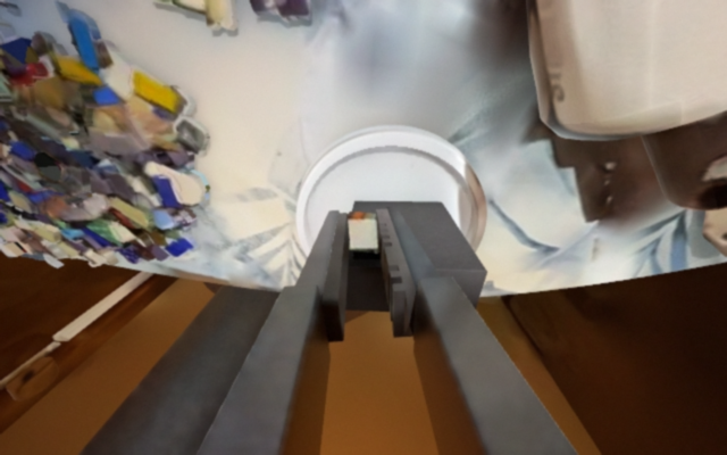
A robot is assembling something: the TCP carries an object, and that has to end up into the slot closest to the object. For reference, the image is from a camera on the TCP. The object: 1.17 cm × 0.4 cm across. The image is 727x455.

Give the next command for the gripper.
Turn the object 10° anticlockwise, as seen from its back end. Move the object 1.7 mm to the right. Then slide it straight in.
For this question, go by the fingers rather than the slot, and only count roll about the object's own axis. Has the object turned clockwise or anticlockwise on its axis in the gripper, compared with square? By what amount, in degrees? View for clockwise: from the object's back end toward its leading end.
Clockwise, 16°
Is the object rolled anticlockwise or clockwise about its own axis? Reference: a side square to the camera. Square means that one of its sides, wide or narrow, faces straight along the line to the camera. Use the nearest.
Clockwise
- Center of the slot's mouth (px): x=368, y=255
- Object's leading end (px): x=364, y=248
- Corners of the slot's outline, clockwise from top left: x=353, y=251, x=384, y=252, x=384, y=259, x=352, y=258
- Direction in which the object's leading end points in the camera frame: [0.01, 0.88, 0.48]
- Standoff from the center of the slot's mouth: 3.7 mm
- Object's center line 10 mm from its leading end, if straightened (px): x=364, y=225
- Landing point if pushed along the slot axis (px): x=364, y=256
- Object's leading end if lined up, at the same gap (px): x=368, y=247
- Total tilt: 1°
